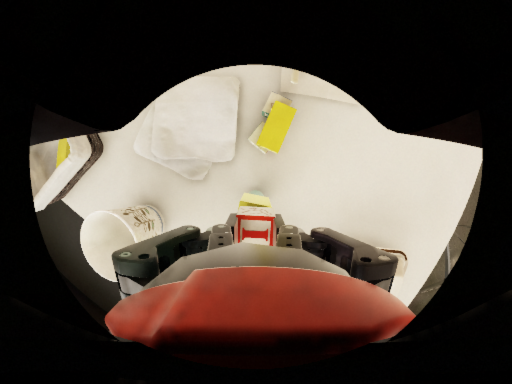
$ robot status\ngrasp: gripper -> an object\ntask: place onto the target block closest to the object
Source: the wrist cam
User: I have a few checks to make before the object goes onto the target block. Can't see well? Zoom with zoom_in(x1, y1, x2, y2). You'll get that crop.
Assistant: zoom_in(220, 180, 320, 280)
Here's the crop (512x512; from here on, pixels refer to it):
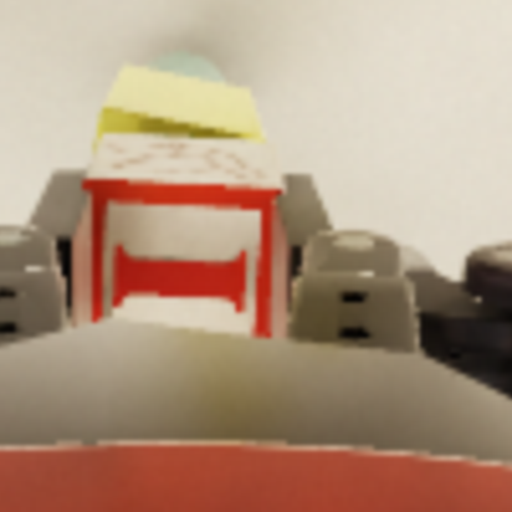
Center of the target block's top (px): (167, 202)
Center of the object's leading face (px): (184, 220)
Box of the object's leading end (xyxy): [96, 132, 276, 305]
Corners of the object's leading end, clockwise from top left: (101, 132), (276, 141), (265, 305), (96, 296)
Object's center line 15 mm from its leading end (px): (182, 248)
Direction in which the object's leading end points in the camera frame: [0.03, -0.16, 0.99]
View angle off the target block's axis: 14.1°
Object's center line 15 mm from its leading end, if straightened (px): (184, 244)
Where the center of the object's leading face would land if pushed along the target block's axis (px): (184, 215)

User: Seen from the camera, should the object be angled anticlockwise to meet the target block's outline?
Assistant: No

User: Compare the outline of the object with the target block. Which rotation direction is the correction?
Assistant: Clockwise

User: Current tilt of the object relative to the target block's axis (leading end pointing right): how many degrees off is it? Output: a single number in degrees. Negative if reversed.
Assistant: 1.2

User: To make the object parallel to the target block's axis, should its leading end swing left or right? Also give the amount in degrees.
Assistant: 1.2° left

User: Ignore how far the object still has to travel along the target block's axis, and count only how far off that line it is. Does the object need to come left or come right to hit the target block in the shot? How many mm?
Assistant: Left, 3.0 mm

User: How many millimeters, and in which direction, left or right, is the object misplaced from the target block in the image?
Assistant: 3.0 mm, right

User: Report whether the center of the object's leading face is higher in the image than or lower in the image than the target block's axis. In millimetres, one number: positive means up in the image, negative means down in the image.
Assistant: -2.2
